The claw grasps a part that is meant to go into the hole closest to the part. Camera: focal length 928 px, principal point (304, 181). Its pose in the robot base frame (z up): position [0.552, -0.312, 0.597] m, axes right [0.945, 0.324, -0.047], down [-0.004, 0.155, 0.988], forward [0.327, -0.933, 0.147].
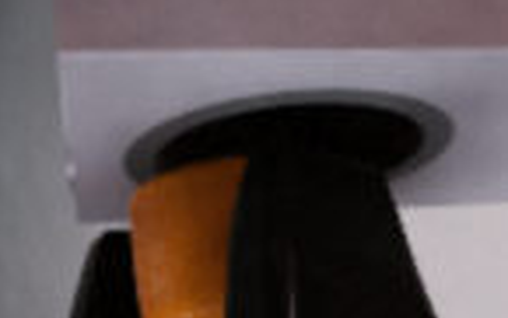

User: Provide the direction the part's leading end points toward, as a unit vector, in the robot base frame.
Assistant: [-0.02, -0.48, -0.88]
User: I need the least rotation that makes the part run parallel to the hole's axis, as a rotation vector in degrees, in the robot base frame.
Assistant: [1, -1, 0]
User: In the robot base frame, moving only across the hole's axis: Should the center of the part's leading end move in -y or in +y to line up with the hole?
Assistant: +y
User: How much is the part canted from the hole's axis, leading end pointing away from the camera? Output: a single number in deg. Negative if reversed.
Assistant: 0.9
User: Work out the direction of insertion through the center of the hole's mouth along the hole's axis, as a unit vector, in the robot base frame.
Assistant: [0.00, -0.46, -0.89]
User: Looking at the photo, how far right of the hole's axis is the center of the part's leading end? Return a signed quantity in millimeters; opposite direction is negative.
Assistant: -7.6
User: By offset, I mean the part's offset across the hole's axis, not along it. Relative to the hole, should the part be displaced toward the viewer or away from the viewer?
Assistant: Toward the viewer
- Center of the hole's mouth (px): (290, 155)
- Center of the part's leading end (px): (239, 193)
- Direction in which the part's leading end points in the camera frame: [-0.13, -0.94, 0.31]
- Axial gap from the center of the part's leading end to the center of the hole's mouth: 1.0 mm
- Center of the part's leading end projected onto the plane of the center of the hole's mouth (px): (239, 186)
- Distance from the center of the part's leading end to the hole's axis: 13.6 mm
